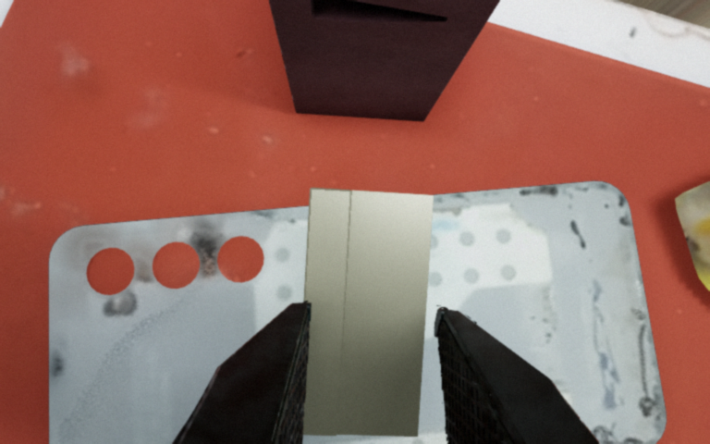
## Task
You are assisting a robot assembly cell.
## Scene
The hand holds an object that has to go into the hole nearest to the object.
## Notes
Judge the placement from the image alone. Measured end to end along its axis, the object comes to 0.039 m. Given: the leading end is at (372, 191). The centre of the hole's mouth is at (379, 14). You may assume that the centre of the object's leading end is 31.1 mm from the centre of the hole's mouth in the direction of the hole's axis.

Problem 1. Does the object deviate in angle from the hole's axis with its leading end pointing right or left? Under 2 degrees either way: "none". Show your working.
Leading end at (372, 191)
30 mm back along its center line: (360, 379)
If it were straight, that would be at (364, 391)
The difference has a component of 3.9 px left
At about 6.52 px/mm, that's 3.9 / 6.52 = 0.6 mm
Its tail end leans asin(0.6 / 30) = 1° that way, so its leading end points right
Answer: none
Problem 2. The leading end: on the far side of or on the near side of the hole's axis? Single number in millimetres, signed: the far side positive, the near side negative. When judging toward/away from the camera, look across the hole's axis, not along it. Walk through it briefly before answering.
Leading end at (372, 191), hole at (379, 14)
Gap along the axis ≈ 31.1 mm
Pushed straight in, it lands at (379, 7)
Its miss has a component of 6.4 px to the near side
Scale that way ≈ 4.01 px/mm
Offset = 6.4 / 4.01 = 1.6 mm
Answer: -1.6
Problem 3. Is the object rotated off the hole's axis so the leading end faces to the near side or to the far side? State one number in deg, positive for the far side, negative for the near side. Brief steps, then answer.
If it were straight, the object would be seen about 79° from end-on
It's seen about 87° from end-on
Its tail end leans 87 - 79 = 8° to the far side, so its leading end points to the near side
Answer: -8
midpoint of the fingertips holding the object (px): (364, 313)
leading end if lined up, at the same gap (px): (372, 193)
